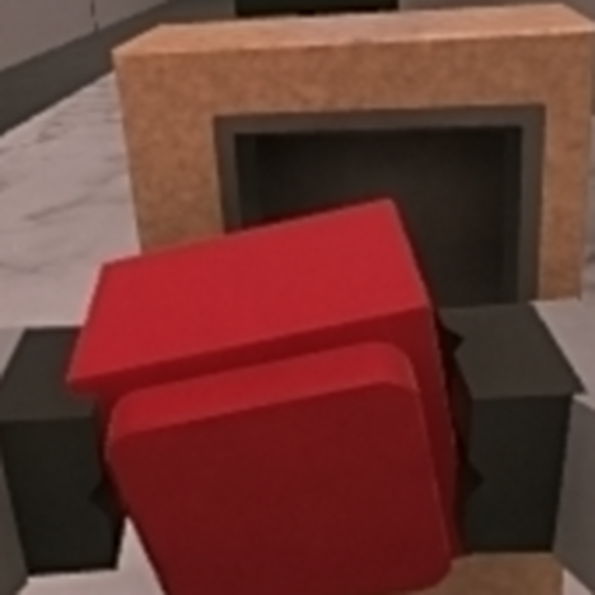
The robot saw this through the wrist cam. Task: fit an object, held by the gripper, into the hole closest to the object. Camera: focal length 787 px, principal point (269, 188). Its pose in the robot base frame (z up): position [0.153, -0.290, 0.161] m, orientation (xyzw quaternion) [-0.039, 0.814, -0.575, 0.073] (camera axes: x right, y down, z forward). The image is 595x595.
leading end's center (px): (278, 346)
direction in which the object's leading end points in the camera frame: [-0.03, -0.45, 0.89]
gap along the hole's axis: 13 mm
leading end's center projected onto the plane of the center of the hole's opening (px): (291, 293)
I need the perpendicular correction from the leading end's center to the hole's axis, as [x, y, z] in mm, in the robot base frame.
[-11.2, 0.0, 4.7]
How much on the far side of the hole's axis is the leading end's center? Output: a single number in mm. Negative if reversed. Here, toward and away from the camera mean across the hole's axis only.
+7
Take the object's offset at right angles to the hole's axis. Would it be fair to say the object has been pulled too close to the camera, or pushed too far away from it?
pushed
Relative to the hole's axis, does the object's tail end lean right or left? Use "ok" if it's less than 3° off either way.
right
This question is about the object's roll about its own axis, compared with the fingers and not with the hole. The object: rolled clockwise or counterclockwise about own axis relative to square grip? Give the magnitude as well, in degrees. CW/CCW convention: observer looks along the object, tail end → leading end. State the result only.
11° counterclockwise
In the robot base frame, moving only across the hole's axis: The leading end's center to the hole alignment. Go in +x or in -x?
-x
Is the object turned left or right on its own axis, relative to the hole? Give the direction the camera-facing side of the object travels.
left
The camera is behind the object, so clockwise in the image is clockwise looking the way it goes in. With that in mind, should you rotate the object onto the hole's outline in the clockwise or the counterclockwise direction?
Rotate it in the clockwise direction.
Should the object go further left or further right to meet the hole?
right
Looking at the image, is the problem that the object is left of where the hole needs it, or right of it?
It's left of it.
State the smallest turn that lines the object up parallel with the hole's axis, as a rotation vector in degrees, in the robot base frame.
[8, 0, -10]
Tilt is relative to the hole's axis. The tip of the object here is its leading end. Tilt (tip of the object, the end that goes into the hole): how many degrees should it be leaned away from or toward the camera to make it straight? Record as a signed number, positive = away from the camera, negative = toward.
6°
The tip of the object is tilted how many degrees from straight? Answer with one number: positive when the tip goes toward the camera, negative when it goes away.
+6°
